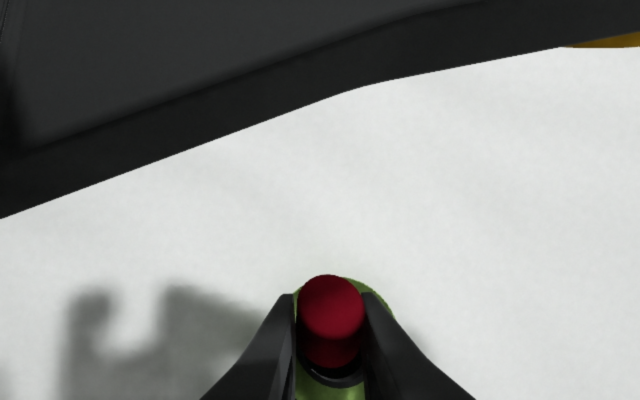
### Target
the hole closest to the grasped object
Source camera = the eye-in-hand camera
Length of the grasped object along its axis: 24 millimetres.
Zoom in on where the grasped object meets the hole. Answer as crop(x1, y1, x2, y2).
crop(230, 210, 420, 400)
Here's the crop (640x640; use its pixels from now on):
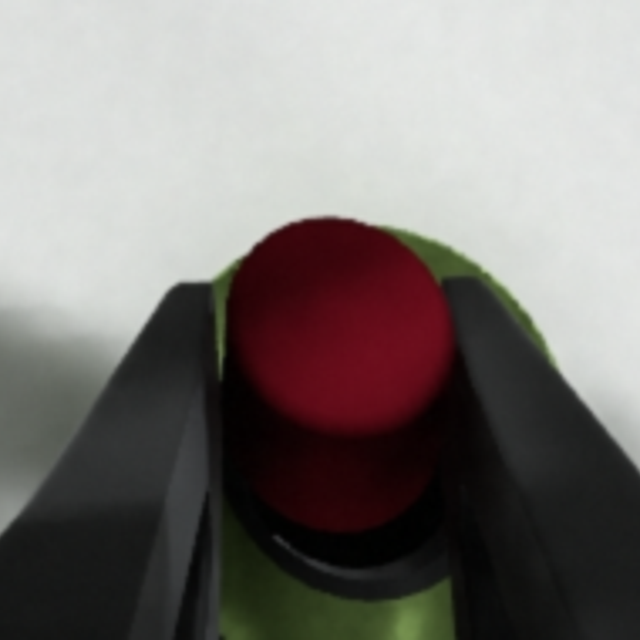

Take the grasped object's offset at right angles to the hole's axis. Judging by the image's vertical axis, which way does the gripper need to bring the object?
Down

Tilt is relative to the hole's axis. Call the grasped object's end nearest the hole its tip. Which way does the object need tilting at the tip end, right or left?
Right

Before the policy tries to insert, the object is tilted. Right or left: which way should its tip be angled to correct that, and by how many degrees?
Right, 2 degrees

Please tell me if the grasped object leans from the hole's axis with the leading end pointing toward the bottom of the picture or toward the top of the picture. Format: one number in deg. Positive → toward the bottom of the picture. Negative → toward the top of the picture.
13

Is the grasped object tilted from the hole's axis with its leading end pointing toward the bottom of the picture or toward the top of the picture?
Down

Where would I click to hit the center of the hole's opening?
[358, 443]

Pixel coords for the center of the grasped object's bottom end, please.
[330, 416]

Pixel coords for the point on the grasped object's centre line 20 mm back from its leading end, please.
[359, 334]

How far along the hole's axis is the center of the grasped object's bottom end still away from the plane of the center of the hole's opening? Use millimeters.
Can't tell exactly when looking along the axis: roughly 1 to 14 mm. A side view would settle it.

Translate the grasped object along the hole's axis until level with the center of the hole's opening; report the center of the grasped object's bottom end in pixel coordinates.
[326, 418]

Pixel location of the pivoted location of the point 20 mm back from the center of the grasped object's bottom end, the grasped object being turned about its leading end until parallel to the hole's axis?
[348, 404]
